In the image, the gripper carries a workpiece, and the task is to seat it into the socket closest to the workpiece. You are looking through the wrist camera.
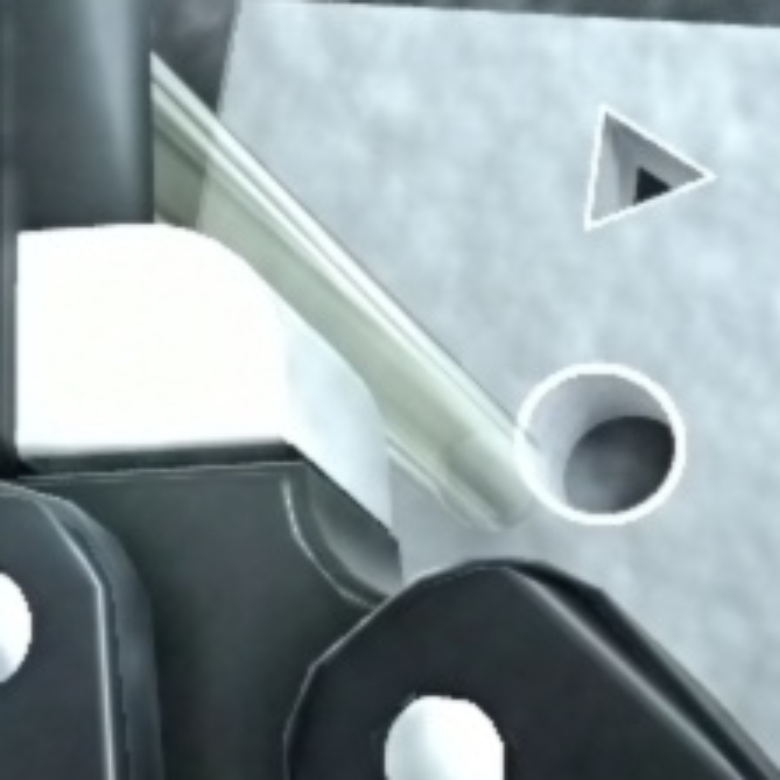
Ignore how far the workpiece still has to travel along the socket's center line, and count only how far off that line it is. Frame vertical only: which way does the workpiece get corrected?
Toward the top
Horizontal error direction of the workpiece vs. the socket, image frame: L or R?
L
